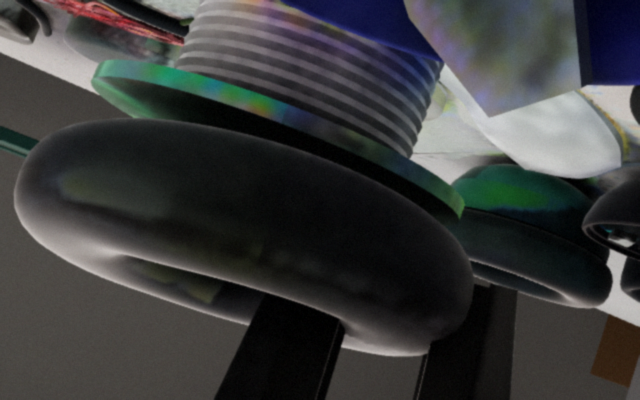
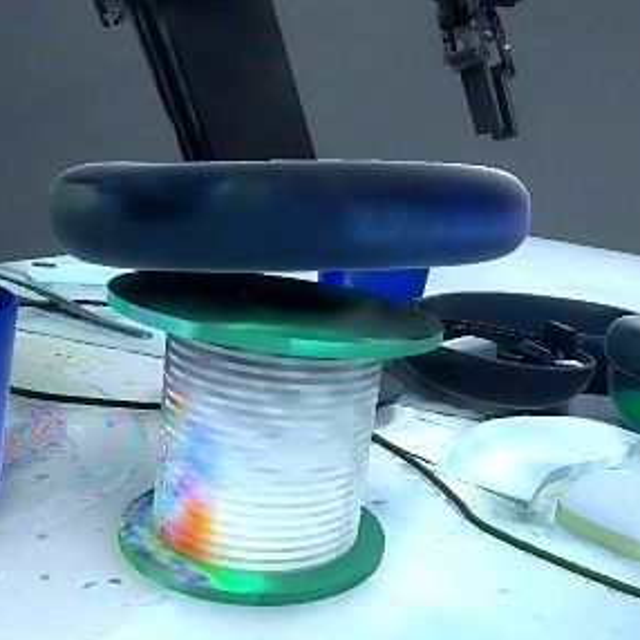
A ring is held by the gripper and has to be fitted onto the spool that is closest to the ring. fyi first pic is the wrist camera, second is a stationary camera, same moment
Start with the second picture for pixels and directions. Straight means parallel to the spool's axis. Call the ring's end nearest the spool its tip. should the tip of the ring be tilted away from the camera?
yes
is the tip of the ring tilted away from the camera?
no
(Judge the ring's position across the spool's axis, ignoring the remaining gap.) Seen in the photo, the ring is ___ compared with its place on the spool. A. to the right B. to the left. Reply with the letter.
A
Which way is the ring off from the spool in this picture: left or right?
right
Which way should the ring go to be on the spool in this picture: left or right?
left
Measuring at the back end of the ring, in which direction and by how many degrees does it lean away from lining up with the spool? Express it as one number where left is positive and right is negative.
+8.9°
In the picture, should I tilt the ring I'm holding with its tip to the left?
Yes
